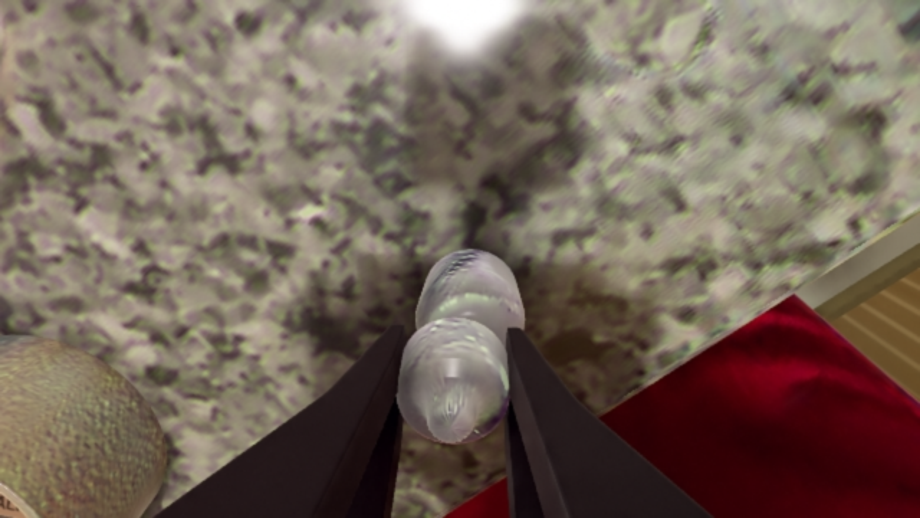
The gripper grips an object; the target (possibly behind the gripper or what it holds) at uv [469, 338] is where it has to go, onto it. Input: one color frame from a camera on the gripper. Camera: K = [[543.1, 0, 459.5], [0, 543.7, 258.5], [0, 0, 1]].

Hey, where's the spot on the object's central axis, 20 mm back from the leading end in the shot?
[450, 423]

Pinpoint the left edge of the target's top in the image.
[435, 336]

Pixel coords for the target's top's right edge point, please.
[503, 339]

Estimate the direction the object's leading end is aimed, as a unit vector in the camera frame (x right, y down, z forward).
[0.03, -0.37, 0.93]

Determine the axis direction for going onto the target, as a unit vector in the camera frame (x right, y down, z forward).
[0.03, -0.35, 0.94]

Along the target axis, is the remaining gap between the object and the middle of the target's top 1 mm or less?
no

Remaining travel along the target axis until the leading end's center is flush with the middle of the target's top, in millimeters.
21 mm

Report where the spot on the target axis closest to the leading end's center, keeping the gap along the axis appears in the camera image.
[468, 386]

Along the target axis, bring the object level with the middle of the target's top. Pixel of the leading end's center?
[458, 317]

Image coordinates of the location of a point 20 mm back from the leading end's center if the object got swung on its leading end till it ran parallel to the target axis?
[450, 421]

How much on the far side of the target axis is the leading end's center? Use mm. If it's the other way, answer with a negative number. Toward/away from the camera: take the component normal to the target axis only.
-6

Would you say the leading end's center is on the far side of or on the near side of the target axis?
near side

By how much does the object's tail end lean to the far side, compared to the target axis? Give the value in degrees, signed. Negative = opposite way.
+1

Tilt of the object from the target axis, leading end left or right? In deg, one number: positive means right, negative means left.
0
